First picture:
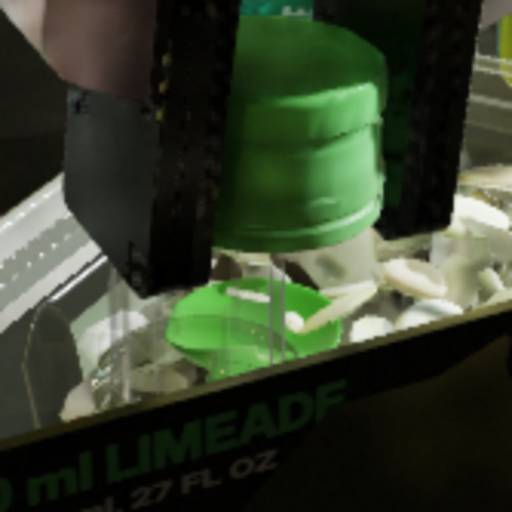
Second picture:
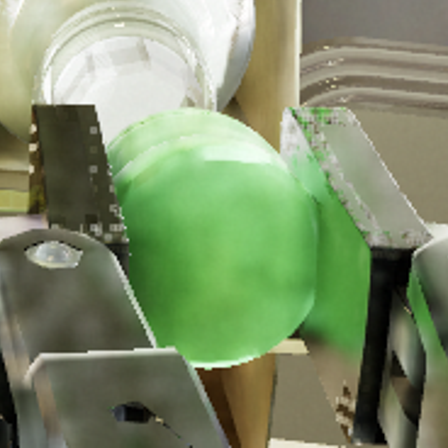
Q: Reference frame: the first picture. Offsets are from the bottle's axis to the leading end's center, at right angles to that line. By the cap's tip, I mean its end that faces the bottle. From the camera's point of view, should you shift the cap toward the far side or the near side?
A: The far side
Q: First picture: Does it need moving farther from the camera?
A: Yes.
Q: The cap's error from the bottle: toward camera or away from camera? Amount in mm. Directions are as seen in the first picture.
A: Toward camera, 2.7 mm.
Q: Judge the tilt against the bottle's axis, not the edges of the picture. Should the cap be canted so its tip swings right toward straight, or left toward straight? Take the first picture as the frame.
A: Right
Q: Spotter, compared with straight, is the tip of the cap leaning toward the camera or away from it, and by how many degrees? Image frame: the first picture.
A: Toward the camera, 3.5°
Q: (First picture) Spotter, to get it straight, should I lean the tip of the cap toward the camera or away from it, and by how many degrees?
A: Away from the camera, 3.5°
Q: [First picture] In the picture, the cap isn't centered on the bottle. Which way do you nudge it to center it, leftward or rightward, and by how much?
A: Leftward, 7.5 mm
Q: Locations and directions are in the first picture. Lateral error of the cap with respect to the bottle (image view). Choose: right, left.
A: Right
